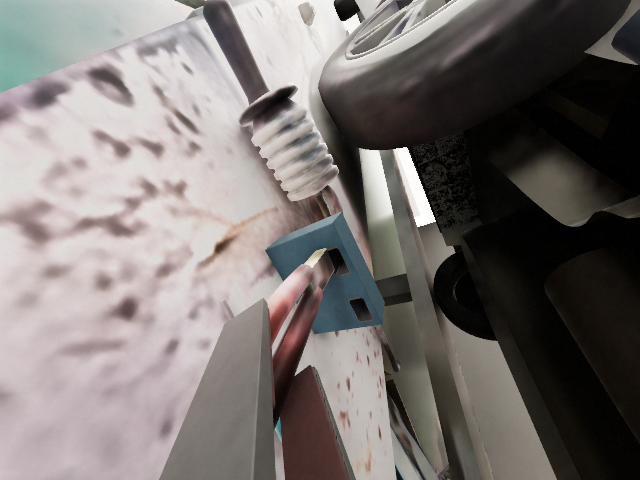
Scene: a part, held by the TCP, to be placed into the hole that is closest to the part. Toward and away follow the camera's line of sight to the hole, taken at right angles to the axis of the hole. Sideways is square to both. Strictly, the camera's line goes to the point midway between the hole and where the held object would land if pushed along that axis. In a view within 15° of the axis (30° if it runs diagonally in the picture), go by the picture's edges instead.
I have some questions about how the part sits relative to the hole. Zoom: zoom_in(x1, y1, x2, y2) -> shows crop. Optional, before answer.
zoom_in(250, 190, 390, 330)
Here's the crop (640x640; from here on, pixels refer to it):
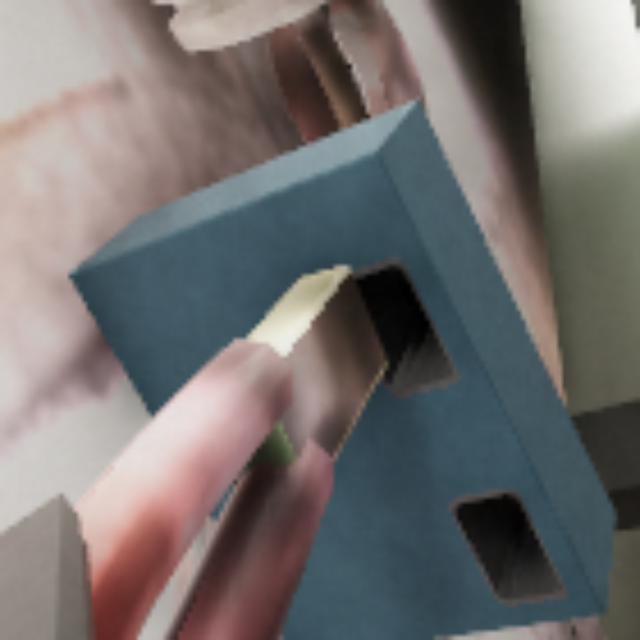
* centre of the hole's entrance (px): (395, 330)
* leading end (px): (342, 314)
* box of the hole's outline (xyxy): [335, 263, 455, 393]
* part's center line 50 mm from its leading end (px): (264, 461)
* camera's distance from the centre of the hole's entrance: 21.0 cm
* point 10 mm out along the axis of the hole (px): (382, 354)
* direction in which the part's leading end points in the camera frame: [0.26, -0.37, 0.89]
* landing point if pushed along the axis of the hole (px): (356, 293)
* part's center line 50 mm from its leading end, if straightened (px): (246, 467)
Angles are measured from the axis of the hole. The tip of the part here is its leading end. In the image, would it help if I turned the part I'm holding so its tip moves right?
Yes
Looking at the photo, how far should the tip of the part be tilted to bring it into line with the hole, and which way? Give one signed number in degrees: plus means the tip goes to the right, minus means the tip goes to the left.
2.3°
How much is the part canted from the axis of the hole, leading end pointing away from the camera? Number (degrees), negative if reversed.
3.2
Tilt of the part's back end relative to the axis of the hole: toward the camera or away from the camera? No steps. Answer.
toward
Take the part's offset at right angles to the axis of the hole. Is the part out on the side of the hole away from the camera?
No
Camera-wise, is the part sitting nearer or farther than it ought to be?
nearer
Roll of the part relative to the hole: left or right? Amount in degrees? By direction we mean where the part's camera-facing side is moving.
right, 3.8°
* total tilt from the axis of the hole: 3.9°
